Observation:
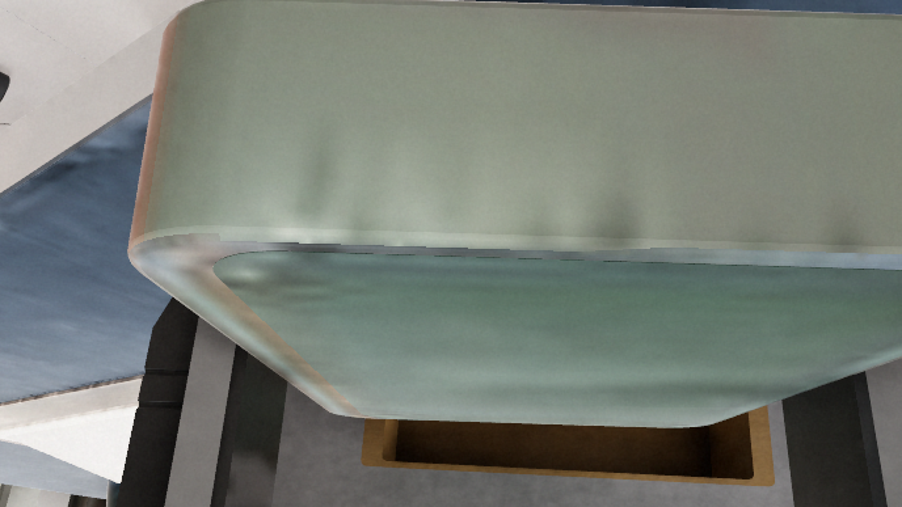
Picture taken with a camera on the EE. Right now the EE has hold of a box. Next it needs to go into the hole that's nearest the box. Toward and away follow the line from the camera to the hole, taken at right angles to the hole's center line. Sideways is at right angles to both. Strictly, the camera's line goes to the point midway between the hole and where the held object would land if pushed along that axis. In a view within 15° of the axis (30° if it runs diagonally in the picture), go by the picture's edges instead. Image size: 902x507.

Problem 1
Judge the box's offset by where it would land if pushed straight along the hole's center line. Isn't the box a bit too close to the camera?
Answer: No
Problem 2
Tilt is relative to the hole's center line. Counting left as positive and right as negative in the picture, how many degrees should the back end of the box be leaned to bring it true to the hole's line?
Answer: 2°
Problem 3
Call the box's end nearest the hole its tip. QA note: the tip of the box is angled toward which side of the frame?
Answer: Left
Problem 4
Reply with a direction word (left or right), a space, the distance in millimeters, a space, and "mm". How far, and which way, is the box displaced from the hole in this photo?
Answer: left 12.4 mm
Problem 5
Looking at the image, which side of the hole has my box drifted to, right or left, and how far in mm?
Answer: Left, 12.4 mm
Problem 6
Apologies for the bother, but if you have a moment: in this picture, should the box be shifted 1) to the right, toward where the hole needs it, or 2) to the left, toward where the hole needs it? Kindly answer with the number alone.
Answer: 1
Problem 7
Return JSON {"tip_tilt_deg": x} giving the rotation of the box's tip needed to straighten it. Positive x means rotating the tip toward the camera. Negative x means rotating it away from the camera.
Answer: {"tip_tilt_deg": 7}
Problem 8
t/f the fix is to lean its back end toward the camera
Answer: false
